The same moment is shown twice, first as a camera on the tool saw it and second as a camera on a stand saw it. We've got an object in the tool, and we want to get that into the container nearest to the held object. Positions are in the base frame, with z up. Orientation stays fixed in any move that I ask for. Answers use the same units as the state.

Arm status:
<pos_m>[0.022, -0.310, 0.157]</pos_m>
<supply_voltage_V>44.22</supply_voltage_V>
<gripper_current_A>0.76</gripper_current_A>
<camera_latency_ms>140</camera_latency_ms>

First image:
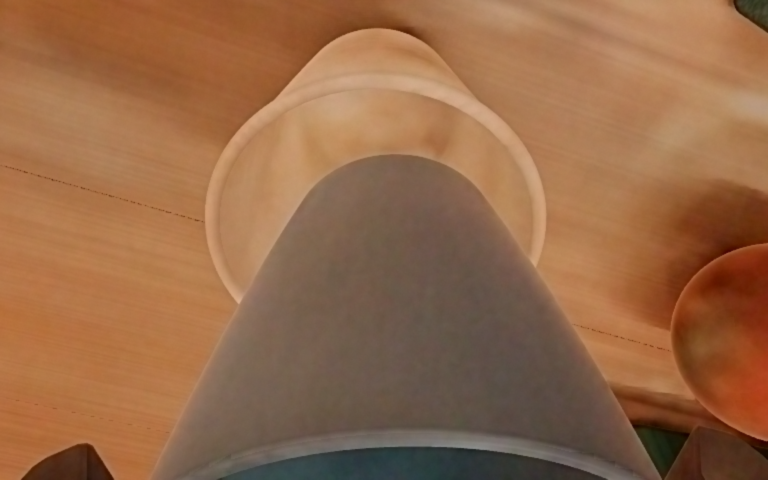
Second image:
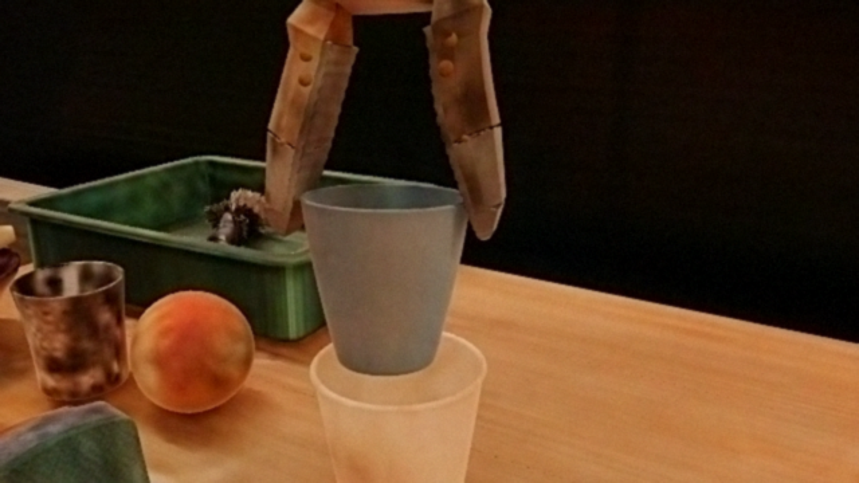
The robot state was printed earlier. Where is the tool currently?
[0.022, -0.310, 0.157]
